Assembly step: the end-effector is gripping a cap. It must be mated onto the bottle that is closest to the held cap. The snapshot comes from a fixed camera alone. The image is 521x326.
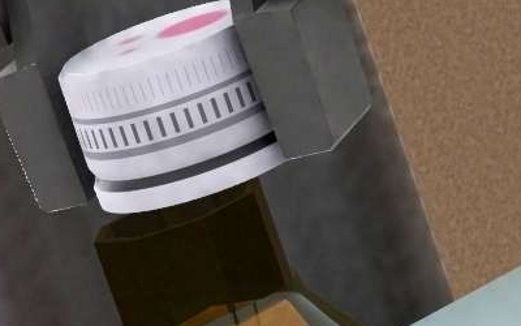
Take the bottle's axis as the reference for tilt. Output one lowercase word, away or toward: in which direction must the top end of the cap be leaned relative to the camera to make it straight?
away
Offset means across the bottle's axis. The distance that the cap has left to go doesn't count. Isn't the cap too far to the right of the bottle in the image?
Yes
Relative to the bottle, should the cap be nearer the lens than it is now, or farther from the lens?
Farther
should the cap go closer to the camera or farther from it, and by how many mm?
farther from the camera, 6.6 mm
